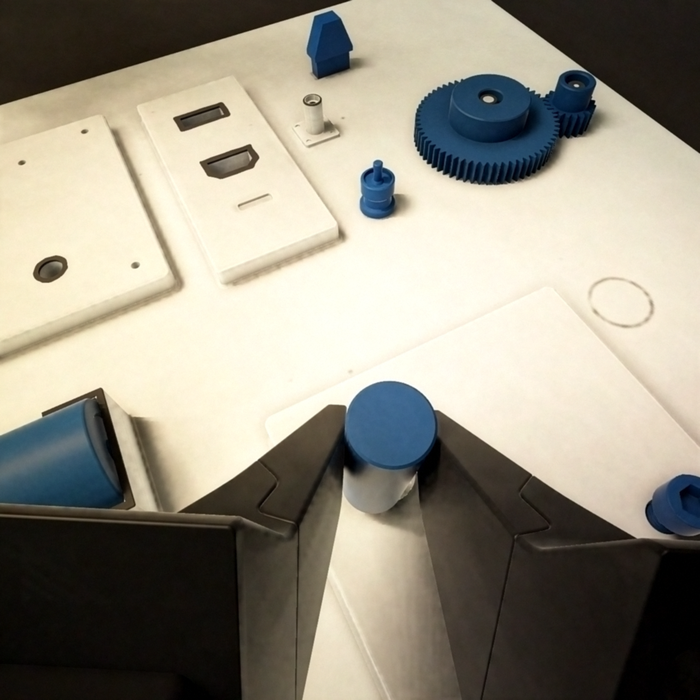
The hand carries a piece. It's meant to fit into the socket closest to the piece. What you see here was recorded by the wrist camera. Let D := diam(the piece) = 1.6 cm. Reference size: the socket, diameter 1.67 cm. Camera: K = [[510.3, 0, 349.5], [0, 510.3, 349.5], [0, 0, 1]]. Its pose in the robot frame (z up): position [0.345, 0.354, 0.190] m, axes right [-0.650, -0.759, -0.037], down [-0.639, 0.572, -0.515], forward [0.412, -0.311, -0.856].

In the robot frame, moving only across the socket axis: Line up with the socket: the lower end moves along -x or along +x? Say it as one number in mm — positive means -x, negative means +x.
-1.4
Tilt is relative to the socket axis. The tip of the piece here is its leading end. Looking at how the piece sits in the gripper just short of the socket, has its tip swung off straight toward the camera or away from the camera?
Its tip has swung 5° away from the camera.
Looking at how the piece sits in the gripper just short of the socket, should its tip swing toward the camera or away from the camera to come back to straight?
Its tip should swing 5° toward the camera.
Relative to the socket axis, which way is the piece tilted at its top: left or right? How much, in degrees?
4° right
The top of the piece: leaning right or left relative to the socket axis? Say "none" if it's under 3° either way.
right
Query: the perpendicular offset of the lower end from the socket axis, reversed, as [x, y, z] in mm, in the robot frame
[1.4, -5.9, 0.0]
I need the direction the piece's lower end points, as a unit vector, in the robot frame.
[0.11, 0.00, -0.99]
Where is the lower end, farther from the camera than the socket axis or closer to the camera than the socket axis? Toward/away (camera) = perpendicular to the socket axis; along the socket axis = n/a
closer
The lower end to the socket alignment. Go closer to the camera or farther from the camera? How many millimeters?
5.1 mm farther
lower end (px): [372, 481]
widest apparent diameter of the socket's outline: 61 px
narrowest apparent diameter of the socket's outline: 58 px
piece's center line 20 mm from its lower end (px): [378, 463]
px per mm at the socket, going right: 3.6
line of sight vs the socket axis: 18°
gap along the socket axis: 7.5 mm
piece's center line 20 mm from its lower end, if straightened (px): [372, 455]
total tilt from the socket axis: 6°
